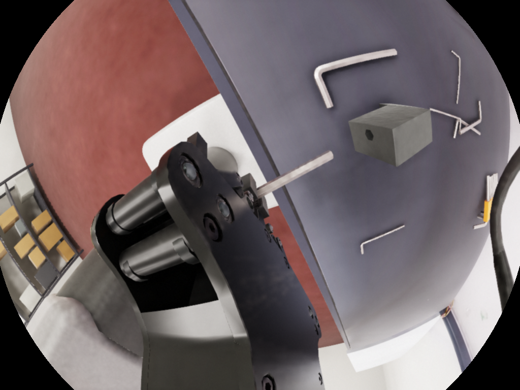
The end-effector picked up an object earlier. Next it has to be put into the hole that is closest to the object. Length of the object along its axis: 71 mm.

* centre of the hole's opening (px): [369, 135]
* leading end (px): [331, 153]
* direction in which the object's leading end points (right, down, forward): [0.88, -0.47, -0.08]
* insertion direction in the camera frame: [0.89, -0.46, 0.01]
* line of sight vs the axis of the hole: 51 degrees
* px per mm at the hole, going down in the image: 1.8
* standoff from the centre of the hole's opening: 26.7 mm
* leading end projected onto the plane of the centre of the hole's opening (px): [365, 136]
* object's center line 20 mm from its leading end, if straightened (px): [300, 169]
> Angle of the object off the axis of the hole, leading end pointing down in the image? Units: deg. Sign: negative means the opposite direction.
-1
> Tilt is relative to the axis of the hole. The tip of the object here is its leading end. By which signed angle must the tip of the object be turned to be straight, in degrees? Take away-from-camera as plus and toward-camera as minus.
+5°
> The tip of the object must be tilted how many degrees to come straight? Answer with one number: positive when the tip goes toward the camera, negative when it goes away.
-5°
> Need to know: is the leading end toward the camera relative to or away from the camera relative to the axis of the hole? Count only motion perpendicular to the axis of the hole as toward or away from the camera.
away
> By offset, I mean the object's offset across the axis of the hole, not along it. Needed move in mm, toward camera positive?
4.1 mm
